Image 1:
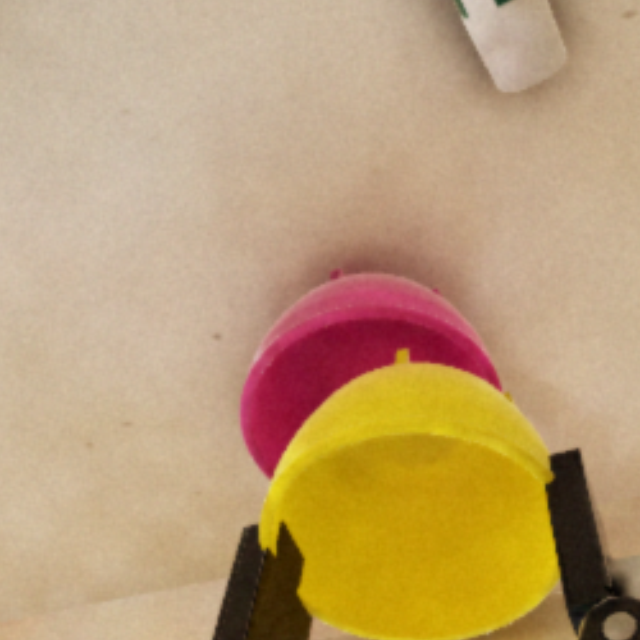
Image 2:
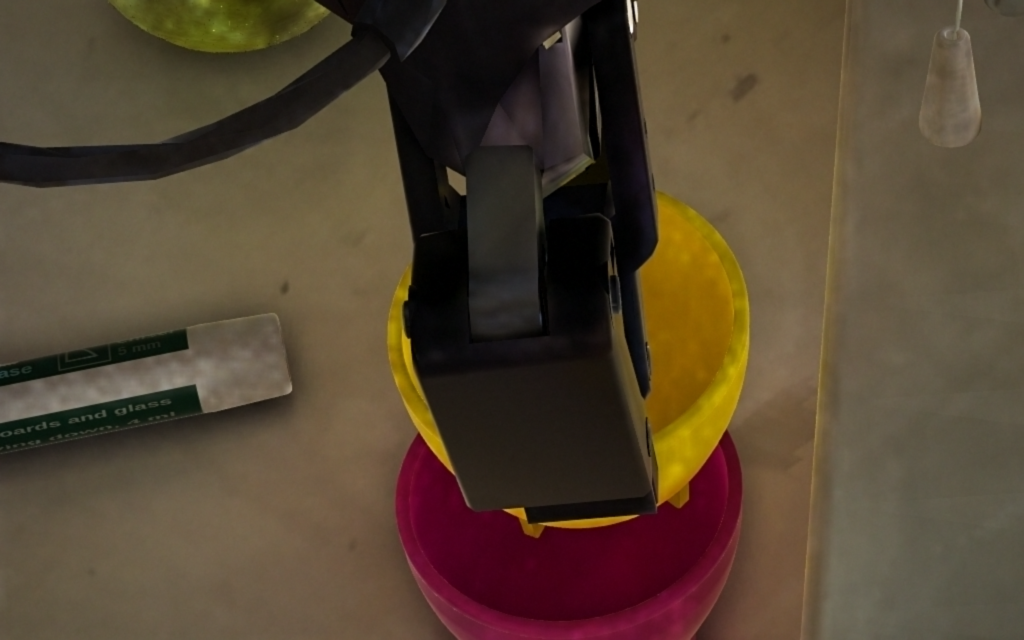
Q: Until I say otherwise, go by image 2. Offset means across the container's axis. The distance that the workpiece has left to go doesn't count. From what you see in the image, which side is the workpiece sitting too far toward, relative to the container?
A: The right

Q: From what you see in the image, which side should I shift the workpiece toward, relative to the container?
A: The left

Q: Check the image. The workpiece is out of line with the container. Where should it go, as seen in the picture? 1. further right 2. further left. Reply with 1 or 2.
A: 2

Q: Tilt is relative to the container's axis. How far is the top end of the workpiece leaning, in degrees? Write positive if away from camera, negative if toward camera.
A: -4°

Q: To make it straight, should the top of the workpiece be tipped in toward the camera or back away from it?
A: It should be tipped 4 degrees back away from the camera.

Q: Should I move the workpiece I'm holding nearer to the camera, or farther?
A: I should move it nearer.

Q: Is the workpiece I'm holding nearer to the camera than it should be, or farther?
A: It's farther than it should be.

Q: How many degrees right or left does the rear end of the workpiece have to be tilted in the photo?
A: 2° right.
